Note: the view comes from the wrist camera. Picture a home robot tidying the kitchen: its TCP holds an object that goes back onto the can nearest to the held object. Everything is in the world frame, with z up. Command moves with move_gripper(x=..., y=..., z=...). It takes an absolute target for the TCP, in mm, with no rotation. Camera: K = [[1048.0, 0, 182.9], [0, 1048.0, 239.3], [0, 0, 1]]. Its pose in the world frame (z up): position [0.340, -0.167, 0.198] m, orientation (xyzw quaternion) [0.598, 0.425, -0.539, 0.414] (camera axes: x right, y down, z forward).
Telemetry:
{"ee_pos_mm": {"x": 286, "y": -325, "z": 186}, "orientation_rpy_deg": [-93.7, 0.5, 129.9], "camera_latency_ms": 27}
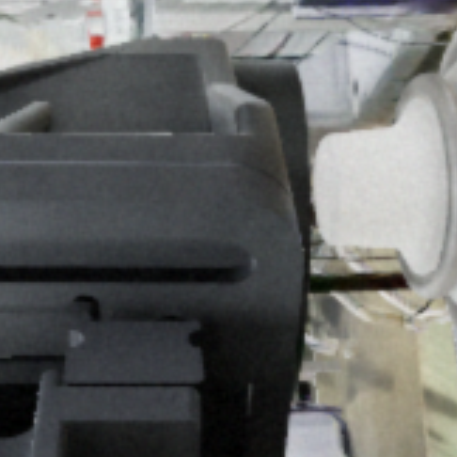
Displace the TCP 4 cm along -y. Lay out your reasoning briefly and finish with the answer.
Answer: Now at {"x": 286, "y": -325, "z": 186}
Move by {"x": 0, "y": -40, "z": 0}
x: 286 + 0 = 286
y: -325 - 40 = -365
z: 186 + 0 = 186
=> move_gripper(x=286, y=-365, z=186)
